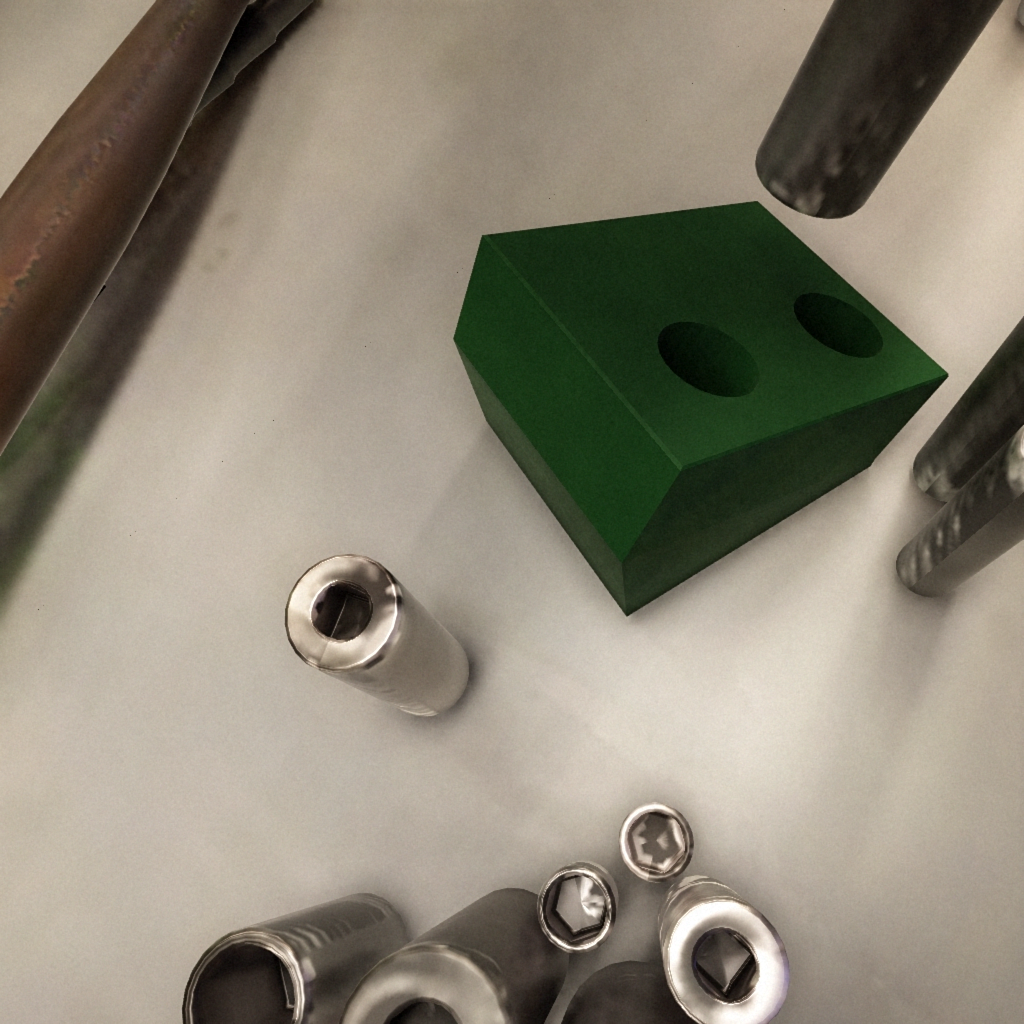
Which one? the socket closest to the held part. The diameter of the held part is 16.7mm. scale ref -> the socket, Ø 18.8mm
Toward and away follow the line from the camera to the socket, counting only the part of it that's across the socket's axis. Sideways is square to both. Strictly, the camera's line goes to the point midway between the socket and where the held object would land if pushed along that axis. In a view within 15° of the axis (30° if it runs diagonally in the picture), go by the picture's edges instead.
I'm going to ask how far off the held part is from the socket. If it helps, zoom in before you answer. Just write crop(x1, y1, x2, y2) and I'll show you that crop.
crop(454, 0, 1024, 570)
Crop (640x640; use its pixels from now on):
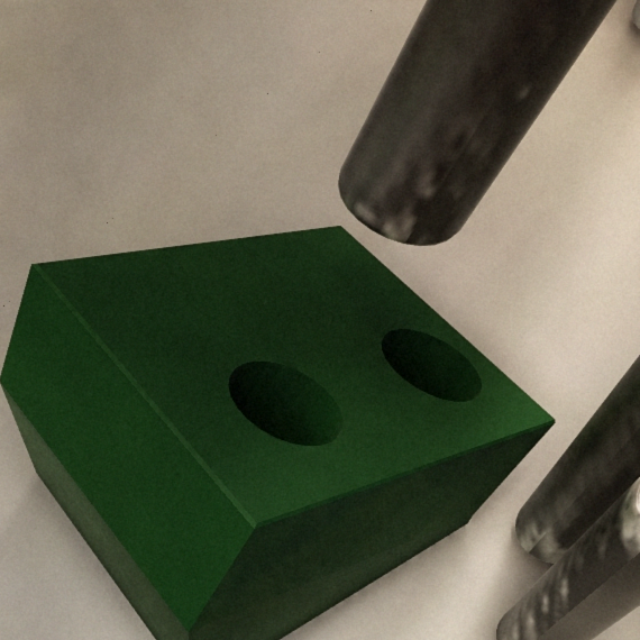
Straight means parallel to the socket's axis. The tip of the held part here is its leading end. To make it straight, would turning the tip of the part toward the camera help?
Yes
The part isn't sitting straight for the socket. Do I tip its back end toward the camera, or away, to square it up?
Away
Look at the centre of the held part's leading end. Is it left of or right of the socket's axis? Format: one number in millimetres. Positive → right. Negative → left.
-0.6
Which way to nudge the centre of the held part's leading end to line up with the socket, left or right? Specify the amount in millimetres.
Right, 0.6 mm
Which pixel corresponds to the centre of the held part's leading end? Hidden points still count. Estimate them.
[398, 202]
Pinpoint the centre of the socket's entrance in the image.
[286, 402]
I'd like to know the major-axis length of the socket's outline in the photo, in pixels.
124 px
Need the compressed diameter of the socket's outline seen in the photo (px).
70 px
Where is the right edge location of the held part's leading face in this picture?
[458, 233]
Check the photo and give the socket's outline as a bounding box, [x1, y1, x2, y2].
[228, 361, 342, 446]
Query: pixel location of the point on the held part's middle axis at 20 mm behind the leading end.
[488, 49]
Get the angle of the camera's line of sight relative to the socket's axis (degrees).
57°
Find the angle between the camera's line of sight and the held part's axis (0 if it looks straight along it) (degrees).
58°
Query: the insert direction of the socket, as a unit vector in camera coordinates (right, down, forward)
[-0.27, 0.61, 0.74]
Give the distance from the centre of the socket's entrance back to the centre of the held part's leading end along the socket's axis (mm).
33.2 mm
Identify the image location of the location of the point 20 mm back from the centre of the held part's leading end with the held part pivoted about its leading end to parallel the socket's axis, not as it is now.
[494, 38]
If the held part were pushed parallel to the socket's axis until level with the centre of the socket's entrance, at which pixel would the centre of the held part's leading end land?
[282, 400]
